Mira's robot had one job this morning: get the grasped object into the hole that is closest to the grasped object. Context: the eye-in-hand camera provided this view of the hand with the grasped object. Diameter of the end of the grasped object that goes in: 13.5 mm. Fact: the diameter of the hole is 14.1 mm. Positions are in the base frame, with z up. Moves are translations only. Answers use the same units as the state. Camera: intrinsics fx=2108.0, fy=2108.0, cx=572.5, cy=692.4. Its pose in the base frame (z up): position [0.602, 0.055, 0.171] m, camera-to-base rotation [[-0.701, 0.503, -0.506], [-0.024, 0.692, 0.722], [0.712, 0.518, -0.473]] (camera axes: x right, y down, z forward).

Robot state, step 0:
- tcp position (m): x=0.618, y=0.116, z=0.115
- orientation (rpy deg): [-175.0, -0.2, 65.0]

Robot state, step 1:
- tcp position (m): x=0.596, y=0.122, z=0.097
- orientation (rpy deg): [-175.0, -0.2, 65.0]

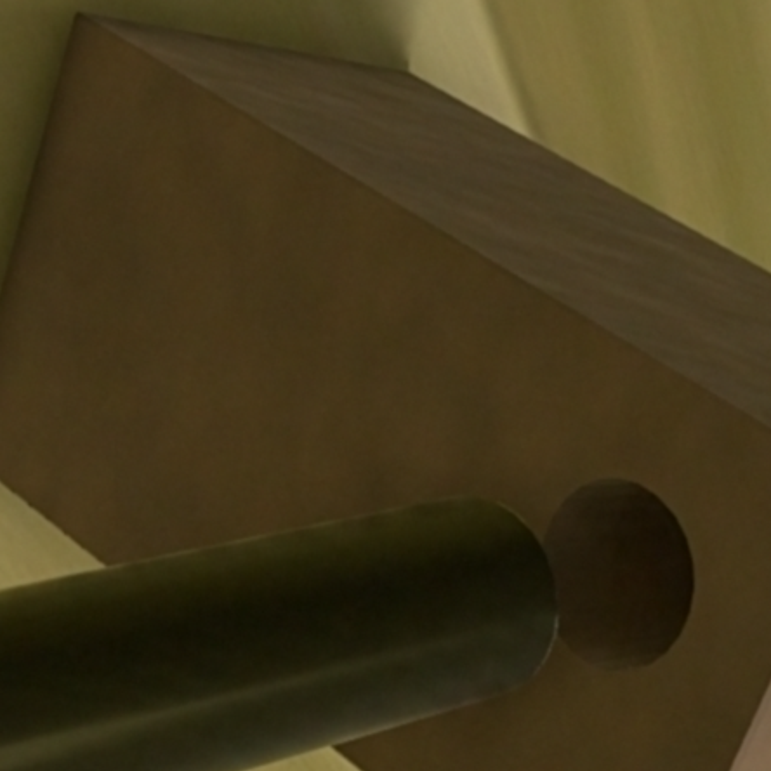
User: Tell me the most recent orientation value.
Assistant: [-175.0, -0.2, 65.0]
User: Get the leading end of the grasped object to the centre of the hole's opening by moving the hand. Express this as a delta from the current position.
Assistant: x=-0.015, y=0.009, z=-0.001
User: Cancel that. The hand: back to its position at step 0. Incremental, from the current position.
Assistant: x=0.022, y=-0.006, z=0.018
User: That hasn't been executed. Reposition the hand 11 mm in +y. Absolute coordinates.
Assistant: x=0.596, y=0.133, z=0.097
